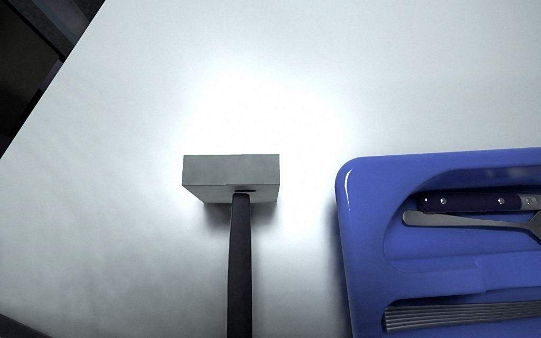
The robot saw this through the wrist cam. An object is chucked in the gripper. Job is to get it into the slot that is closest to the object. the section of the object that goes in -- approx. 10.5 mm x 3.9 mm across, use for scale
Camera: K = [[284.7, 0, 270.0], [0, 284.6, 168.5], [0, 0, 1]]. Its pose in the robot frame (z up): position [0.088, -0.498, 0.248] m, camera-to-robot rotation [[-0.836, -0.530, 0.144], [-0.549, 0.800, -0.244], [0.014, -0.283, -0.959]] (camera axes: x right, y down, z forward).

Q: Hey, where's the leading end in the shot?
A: (241, 193)

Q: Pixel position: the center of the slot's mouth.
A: (245, 190)

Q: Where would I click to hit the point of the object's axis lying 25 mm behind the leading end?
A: (240, 237)

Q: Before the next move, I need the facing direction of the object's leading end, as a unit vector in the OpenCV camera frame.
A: [-0.02, -0.94, 0.35]

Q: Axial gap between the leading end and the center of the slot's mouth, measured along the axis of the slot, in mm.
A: 1.4 mm

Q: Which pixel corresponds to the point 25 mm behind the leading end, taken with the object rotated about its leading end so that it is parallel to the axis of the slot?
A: (240, 237)

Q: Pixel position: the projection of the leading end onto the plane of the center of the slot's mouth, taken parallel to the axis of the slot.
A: (241, 190)

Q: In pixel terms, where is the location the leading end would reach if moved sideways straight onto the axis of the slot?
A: (245, 193)

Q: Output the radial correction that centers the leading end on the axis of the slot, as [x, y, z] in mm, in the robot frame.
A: [-1.8, -1.3, -0.3]

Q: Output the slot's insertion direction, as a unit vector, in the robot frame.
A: [0.56, -0.83, 0.00]

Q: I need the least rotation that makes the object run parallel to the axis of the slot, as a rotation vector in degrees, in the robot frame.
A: [-3, -2, 0]

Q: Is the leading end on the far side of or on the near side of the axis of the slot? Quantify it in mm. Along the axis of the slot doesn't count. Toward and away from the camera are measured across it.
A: Hard to tell from this view: probably between 5.0 mm to the near side and 7.0 mm to the far side. I'd look again from closer, or from another side.

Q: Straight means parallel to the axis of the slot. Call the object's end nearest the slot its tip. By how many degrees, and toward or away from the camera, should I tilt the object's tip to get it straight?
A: 4 degrees, toward the camera.

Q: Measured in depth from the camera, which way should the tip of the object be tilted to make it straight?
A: Toward the camera

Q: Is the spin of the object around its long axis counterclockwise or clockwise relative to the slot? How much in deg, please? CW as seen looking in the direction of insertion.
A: 16° clockwise

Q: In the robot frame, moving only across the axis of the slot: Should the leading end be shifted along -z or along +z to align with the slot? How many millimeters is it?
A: Unclear from this view: probably between 8.0 mm -z and 3.0 mm +z. A closer look or another angle would help.

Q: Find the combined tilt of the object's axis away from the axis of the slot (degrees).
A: 4
